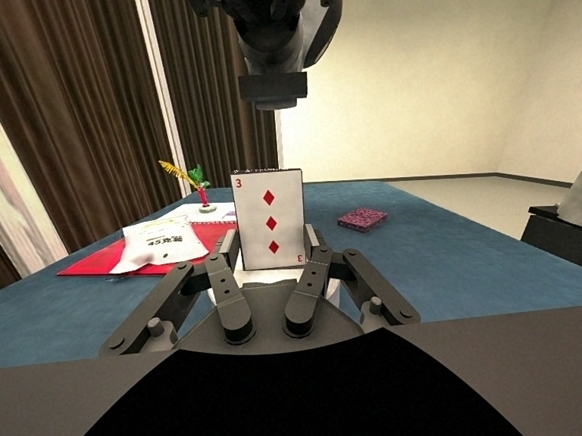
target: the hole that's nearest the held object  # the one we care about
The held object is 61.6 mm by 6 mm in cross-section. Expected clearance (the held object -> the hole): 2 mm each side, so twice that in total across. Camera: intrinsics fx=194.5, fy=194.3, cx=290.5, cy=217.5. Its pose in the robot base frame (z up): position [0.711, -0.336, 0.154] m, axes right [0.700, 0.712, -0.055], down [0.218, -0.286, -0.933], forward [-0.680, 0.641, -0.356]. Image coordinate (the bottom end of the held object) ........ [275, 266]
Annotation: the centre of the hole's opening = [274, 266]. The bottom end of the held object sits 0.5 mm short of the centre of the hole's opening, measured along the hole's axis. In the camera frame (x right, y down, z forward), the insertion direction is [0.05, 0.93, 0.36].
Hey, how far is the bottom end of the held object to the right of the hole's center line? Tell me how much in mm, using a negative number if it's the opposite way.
0
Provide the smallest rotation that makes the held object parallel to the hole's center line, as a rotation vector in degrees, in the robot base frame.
[3, 3, 0]
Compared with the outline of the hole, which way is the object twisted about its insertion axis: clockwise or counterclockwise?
It's twisted counterclockwise.
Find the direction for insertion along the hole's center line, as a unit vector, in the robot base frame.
[0.00, 0.00, -1.00]
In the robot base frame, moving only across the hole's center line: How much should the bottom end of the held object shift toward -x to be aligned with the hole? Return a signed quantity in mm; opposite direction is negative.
0
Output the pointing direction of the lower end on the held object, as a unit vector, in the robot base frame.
[0.04, -0.05, -1.00]
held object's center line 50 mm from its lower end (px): [270, 217]
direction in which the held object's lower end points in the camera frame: [0.05, 0.95, 0.29]
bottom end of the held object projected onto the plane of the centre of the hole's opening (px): [275, 267]
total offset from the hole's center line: 0 mm
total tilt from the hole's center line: 4°
